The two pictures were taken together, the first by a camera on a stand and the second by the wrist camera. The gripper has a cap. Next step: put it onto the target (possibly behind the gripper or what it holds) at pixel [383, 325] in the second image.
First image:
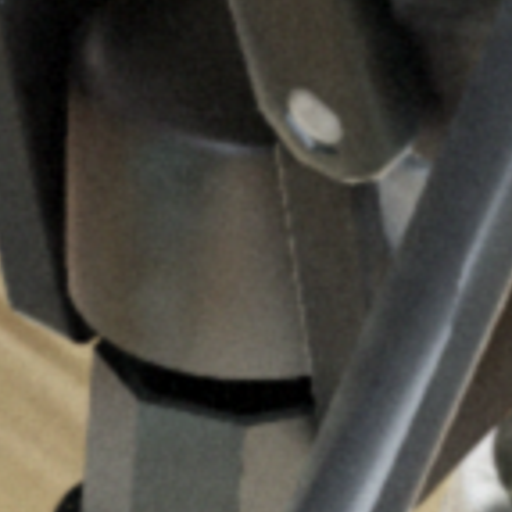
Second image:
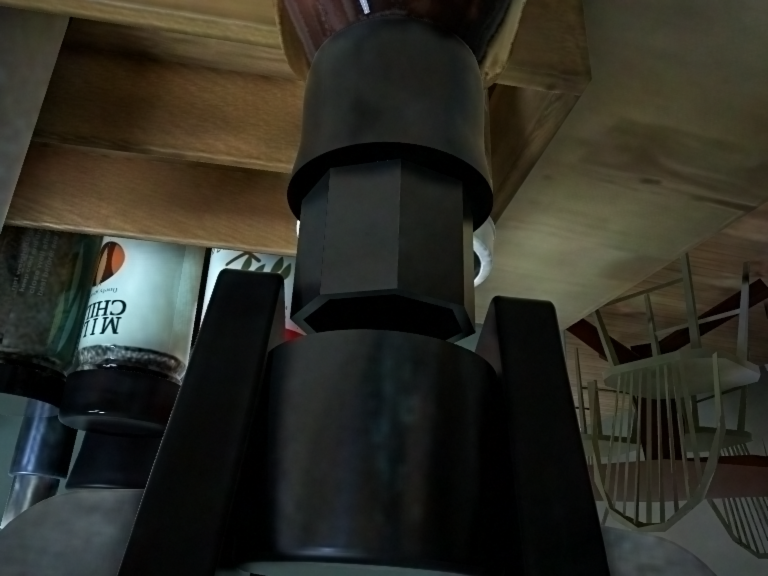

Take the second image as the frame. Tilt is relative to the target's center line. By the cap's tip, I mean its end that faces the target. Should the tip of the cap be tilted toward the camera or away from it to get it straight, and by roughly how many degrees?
Toward the camera, 4°
